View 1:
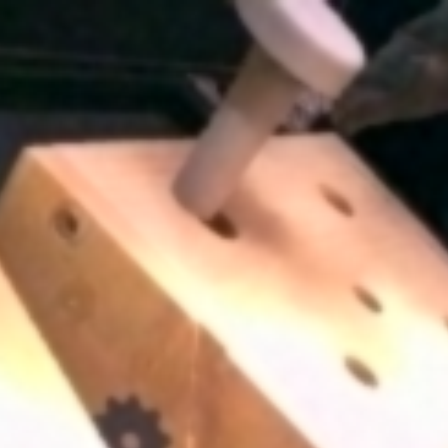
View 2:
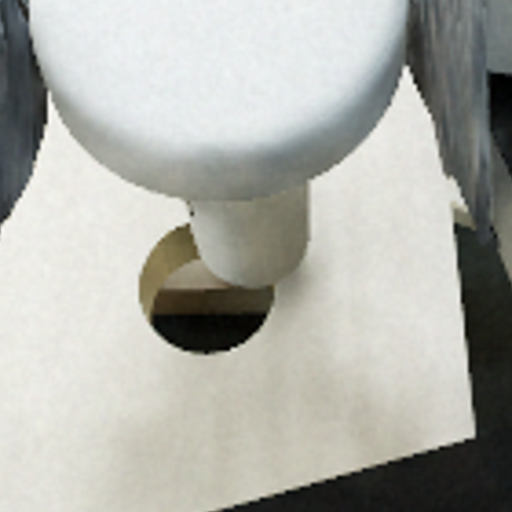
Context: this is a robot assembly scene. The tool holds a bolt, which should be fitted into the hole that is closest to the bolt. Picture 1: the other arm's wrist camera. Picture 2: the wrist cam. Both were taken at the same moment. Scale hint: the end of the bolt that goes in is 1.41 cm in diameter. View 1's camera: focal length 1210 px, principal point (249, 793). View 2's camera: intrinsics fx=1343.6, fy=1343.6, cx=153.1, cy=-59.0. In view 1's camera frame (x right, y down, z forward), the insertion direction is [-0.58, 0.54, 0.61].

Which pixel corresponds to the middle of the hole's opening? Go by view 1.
(213, 218)

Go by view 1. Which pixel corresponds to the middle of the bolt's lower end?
(191, 202)

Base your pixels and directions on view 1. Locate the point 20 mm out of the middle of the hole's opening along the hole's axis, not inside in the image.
(255, 156)

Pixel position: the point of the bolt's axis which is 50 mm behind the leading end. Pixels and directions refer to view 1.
(300, 34)

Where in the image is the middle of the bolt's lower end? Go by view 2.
(252, 234)

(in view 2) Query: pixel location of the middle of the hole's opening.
(206, 285)

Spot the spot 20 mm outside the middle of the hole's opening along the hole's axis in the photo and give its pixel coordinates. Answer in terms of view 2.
(190, 219)

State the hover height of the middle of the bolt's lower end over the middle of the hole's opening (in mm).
0.8 mm

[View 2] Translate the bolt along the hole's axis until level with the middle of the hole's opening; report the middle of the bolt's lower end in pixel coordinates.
(253, 237)

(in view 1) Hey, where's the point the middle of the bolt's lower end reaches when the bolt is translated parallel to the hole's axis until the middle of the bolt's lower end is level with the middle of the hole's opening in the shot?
(189, 204)

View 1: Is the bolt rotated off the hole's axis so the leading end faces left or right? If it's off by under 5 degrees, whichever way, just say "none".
none

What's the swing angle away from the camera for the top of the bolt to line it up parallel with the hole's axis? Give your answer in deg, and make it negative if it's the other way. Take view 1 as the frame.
1

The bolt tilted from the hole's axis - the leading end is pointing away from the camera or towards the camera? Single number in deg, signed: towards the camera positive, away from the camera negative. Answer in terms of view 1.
-1

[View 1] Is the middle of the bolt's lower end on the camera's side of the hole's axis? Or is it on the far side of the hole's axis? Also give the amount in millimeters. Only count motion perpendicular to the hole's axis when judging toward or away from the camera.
camera's side, 3.8 mm

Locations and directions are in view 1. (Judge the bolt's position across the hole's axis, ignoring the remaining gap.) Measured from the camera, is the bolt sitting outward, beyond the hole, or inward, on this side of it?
Inward
